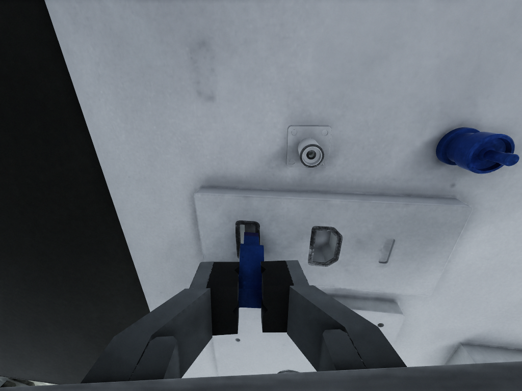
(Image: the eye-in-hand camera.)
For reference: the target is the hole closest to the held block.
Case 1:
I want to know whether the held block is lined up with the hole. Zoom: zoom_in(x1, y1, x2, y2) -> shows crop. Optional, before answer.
zoom_in(190, 190, 330, 330)
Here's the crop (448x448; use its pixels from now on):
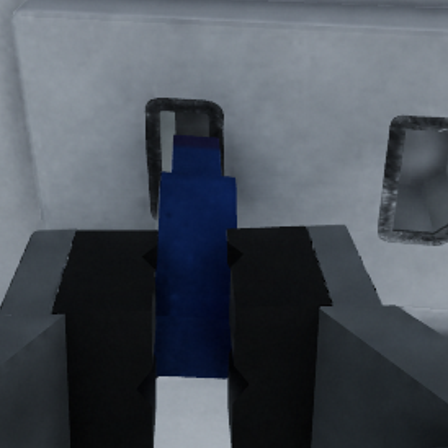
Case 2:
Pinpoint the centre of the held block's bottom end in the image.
(189, 185)
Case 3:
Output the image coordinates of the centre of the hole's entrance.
(185, 165)
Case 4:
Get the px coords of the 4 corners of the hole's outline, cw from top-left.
(157, 110), (208, 113), (211, 216), (164, 213)
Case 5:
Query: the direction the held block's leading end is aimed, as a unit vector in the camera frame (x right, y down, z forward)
[-0.06, -0.44, 0.90]
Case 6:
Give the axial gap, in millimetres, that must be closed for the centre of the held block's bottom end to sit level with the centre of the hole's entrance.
4.8 mm
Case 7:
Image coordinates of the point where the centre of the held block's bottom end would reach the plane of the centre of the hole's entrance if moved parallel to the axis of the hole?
(195, 165)
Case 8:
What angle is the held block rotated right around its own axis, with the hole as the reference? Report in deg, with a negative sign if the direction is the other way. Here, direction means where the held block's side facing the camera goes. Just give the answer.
7.6
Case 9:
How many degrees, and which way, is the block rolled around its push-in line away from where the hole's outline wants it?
7.6° clockwise.
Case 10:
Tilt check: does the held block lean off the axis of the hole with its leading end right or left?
left
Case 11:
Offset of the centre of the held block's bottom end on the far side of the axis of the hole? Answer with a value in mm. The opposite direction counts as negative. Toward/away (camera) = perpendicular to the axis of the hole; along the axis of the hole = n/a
-0.5
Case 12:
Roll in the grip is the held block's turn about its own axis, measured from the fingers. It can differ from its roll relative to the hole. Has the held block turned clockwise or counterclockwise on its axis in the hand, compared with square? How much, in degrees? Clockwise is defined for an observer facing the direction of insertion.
clockwise, 5.1°
